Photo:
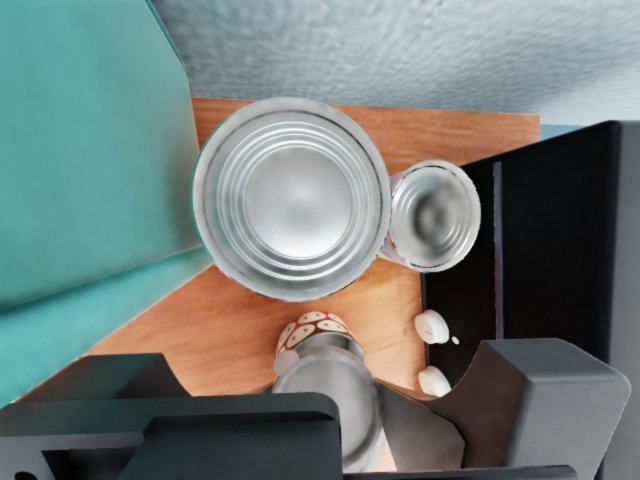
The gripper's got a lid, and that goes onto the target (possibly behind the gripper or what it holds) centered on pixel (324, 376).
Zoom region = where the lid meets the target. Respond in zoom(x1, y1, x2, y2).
zoom(220, 270, 430, 480)
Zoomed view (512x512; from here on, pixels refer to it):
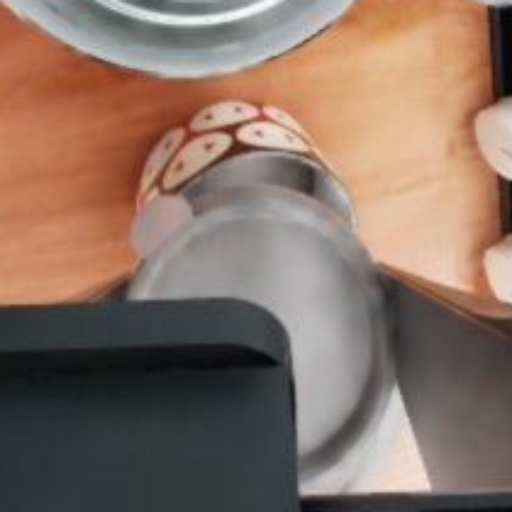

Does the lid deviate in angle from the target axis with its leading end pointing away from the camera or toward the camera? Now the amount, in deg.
14° away

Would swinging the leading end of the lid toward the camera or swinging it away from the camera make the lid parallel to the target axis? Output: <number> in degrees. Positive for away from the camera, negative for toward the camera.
-14

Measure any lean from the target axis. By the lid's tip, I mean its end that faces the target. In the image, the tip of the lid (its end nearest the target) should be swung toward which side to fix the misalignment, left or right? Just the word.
left

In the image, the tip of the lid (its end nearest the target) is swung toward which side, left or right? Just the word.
right

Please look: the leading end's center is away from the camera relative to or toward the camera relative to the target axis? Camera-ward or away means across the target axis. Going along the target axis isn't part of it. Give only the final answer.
Away

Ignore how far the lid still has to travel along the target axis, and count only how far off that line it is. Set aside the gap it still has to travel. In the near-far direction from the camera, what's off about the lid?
It's too far from the camera.
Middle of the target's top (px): [255, 259]
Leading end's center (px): [255, 319]
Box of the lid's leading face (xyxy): [125, 182, 388, 463]
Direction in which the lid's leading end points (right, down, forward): [0.01, 0.09, 1.00]
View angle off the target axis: 42°
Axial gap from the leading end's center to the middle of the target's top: 11.0 mm
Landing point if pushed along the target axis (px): [245, 284]
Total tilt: 18°
